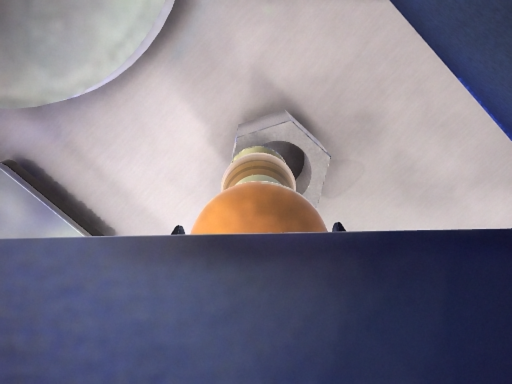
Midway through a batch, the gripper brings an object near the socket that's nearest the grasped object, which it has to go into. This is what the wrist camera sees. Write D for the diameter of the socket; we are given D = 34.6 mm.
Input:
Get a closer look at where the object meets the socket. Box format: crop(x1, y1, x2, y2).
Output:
crop(150, 80, 350, 280)
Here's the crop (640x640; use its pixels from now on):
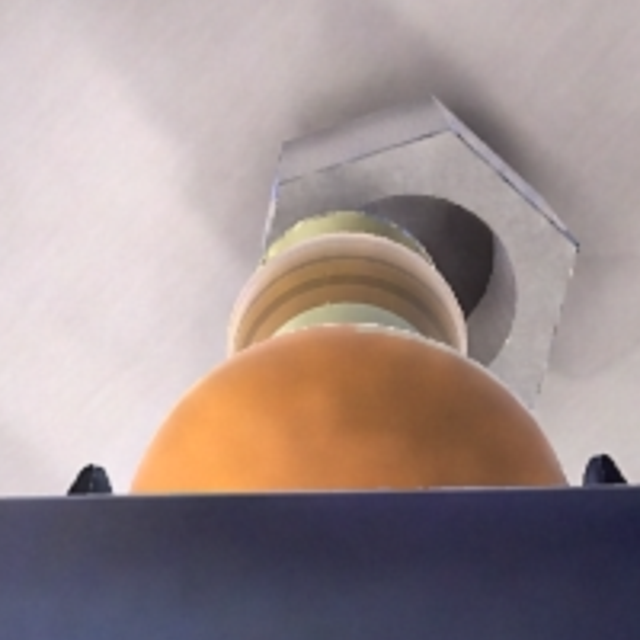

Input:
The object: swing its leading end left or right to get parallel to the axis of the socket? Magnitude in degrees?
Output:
Left, 1°

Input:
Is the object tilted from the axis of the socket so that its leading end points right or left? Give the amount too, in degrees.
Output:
Right, 1°

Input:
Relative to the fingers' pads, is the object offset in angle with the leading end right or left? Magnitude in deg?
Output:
Left, 1°

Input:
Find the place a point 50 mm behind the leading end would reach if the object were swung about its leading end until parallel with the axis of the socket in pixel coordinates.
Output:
(355, 420)

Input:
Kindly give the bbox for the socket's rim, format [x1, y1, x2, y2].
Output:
[302, 194, 516, 400]

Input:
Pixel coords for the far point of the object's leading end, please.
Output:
(361, 393)

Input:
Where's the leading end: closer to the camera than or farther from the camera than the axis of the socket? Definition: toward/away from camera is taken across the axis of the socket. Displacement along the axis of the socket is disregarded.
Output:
Closer

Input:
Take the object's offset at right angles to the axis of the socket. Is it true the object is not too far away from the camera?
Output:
Yes

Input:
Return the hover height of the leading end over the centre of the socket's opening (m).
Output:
0.007 m

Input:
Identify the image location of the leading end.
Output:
(346, 305)

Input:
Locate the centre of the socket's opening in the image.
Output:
(409, 300)

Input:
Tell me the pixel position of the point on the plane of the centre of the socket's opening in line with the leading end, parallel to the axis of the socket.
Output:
(345, 292)

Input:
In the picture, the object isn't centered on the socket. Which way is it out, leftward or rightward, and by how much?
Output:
Leftward, 10 mm

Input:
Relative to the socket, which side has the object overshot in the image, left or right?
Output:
Left

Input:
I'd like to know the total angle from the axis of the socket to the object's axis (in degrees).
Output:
1°
